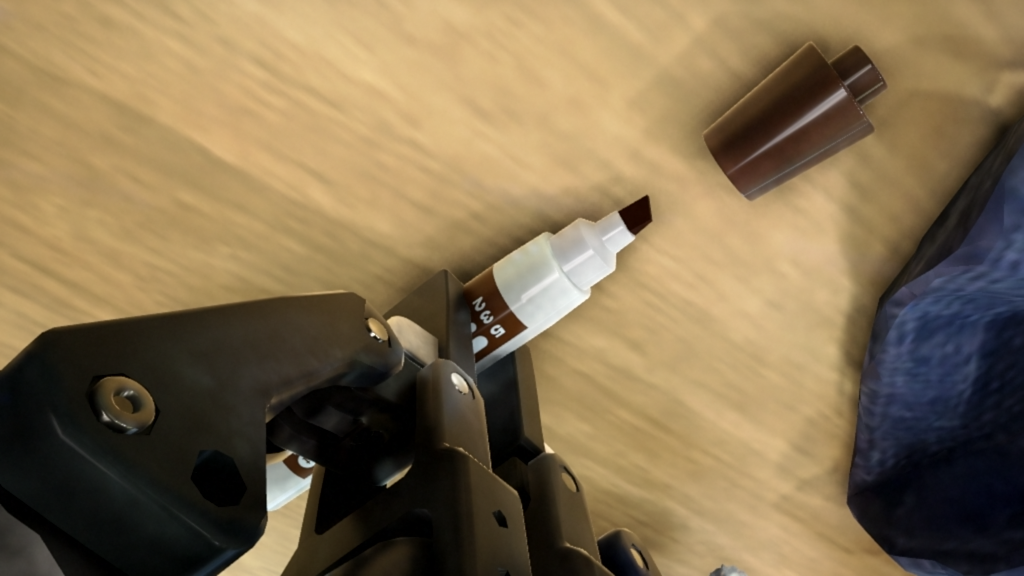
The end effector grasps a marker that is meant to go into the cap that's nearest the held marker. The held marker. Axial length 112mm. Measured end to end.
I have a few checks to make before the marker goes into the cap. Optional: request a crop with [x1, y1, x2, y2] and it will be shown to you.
[520, 60, 800, 340]
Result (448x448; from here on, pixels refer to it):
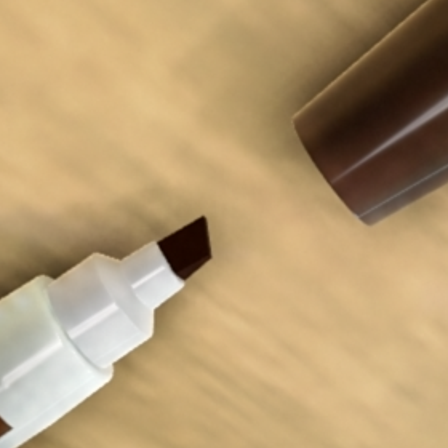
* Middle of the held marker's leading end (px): x=212, y=228
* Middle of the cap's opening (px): x=331, y=172
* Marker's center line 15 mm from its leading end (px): x=111, y=297
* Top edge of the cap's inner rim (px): x=295, y=122
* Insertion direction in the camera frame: [0.73, -0.53, -0.42]
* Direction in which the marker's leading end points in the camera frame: [0.78, -0.54, -0.32]
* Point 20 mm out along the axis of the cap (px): x=190, y=271
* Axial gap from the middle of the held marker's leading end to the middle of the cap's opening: 15 mm
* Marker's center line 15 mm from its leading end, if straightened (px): x=115, y=297
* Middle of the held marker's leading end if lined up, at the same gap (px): x=222, y=248
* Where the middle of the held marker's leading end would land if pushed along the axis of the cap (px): x=319, y=151

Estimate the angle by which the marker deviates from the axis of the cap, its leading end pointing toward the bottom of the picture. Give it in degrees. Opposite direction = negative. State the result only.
1.0

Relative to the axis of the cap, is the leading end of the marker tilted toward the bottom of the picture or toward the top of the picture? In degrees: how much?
Down, 1.0 degrees

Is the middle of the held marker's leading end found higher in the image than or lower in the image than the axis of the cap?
Higher

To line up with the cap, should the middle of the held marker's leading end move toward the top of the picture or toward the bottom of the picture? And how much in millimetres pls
Down, 3 mm

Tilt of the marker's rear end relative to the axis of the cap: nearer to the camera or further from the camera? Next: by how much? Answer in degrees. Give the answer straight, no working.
Nearer, 6.3 degrees
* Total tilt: 6.4 degrees
